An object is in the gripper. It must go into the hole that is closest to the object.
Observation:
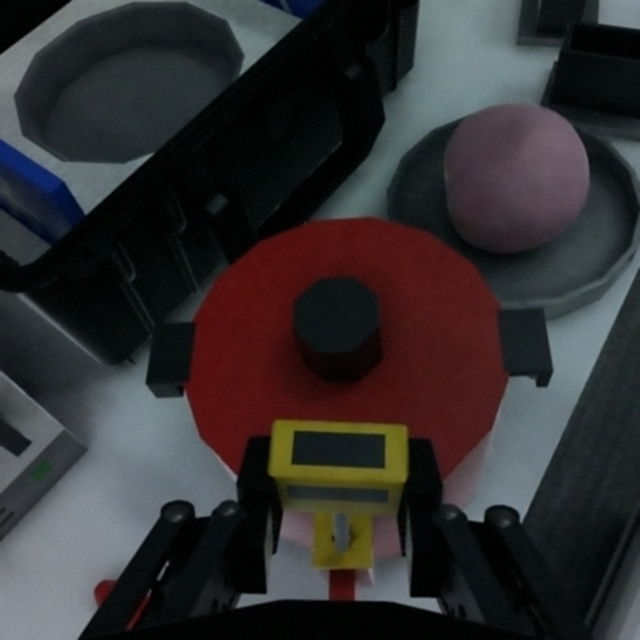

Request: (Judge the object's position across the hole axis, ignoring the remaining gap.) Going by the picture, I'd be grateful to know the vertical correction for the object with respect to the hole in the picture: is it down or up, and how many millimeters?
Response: Up, 4.8 mm

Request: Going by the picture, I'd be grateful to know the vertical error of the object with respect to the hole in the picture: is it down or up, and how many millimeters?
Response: Down, 4.8 mm

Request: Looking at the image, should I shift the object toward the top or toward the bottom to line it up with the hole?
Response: Shift it toward the top of the image.

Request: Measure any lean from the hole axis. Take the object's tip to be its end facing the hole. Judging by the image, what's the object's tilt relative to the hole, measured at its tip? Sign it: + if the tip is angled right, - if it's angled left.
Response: -5°

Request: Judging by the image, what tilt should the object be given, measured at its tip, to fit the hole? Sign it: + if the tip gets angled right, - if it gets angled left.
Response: 5°

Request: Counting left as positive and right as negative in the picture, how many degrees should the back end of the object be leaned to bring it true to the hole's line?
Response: 5°

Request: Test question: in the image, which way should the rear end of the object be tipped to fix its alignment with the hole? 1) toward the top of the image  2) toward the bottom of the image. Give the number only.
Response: 2
